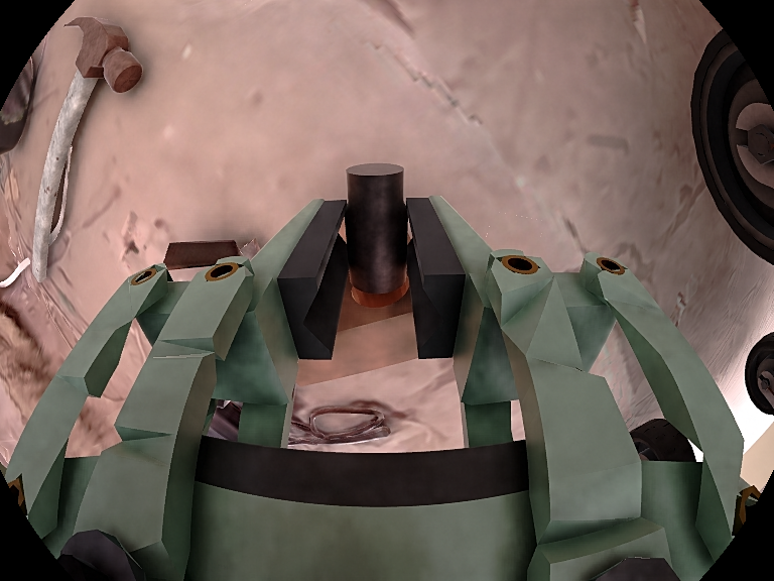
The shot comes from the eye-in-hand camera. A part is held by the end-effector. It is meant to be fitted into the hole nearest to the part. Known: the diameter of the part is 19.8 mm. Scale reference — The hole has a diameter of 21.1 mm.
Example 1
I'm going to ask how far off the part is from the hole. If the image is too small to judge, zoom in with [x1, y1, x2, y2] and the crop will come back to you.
[250, 140, 450, 340]
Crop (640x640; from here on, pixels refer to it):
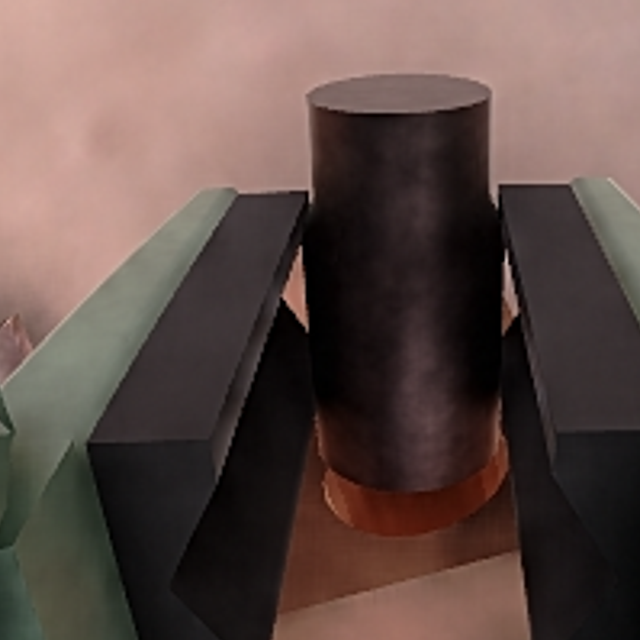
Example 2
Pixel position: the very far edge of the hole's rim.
x=399, y=408
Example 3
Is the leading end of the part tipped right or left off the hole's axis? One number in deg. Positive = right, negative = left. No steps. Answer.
-11.7
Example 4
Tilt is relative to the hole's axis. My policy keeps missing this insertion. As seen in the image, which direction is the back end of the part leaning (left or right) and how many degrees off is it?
Right, 11.7 degrees
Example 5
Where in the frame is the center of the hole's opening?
x=415, y=465
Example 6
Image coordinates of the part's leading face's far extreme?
x=393, y=392
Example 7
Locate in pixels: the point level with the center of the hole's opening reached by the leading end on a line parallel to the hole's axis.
x=415, y=462
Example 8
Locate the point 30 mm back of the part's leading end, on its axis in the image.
x=400, y=173
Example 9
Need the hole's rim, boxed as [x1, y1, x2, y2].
[323, 404, 509, 536]
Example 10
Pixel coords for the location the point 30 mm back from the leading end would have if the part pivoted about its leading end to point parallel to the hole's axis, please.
x=340, y=195
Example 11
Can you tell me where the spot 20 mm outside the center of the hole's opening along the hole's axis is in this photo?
x=373, y=319
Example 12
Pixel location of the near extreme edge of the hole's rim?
x=433, y=531
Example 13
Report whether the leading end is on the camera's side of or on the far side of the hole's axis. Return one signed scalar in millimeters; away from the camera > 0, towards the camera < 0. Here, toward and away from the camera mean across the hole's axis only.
0.6
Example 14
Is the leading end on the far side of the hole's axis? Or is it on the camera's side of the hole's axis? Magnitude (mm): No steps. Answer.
far side, 0.6 mm
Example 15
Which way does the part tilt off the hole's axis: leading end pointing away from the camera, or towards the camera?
towards
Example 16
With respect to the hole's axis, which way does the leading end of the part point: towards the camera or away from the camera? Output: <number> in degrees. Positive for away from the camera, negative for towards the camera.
-5.6
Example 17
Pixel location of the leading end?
x=408, y=437
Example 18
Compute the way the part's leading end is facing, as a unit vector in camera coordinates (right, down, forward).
[0.01, 0.81, 0.59]
